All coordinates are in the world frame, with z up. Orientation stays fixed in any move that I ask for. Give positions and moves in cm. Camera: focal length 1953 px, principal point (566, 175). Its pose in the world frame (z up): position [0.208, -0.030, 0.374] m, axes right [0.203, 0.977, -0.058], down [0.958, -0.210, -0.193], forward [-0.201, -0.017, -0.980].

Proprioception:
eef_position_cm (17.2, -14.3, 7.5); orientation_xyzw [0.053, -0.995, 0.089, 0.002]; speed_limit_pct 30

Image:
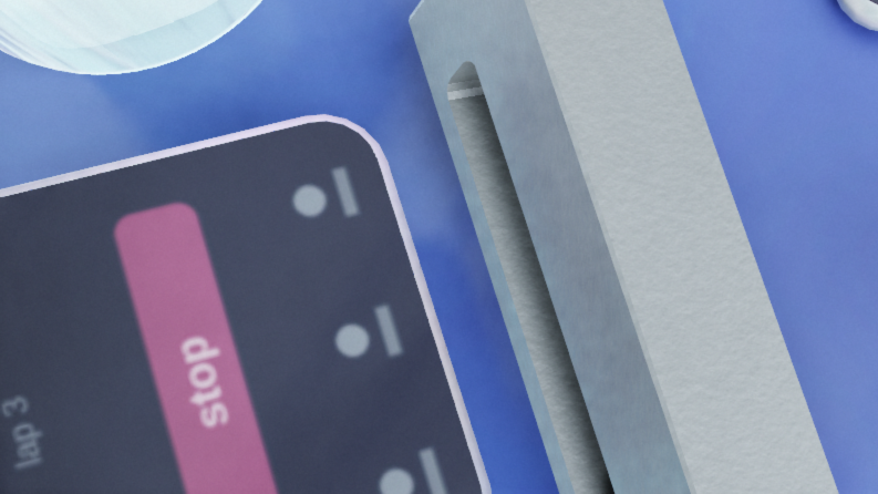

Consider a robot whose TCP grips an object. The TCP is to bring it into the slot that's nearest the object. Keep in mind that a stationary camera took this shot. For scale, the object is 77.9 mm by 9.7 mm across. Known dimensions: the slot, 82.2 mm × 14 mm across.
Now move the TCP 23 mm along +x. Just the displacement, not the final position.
(2.3, 0.0, 0.0)
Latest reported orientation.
[0.053, -0.995, 0.089, 0.002]
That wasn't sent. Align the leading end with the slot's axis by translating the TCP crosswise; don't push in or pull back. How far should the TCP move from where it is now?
(-0.1, 0.2, 0.3)
